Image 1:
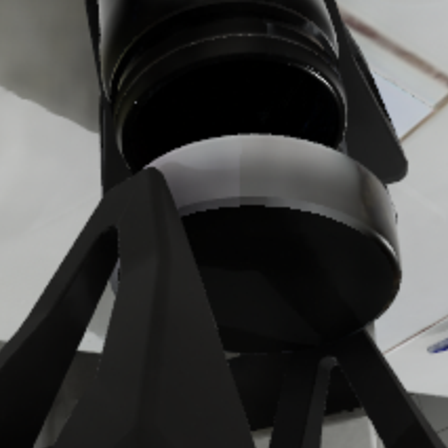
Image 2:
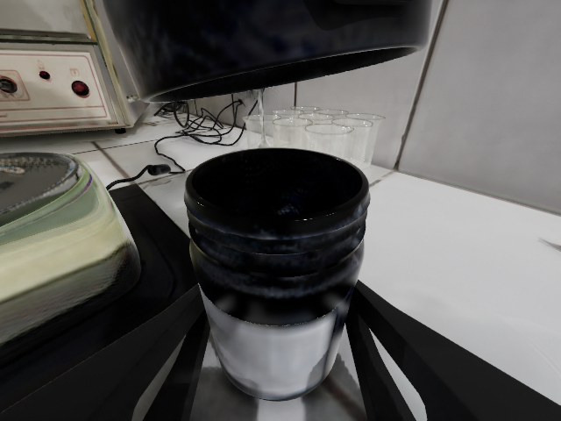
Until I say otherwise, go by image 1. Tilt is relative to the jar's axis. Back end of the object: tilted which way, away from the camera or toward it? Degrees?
Toward the camera, 5°

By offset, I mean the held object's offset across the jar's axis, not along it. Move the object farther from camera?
No

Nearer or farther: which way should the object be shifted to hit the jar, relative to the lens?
Nearer

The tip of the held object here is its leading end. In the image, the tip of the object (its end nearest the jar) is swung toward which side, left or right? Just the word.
right
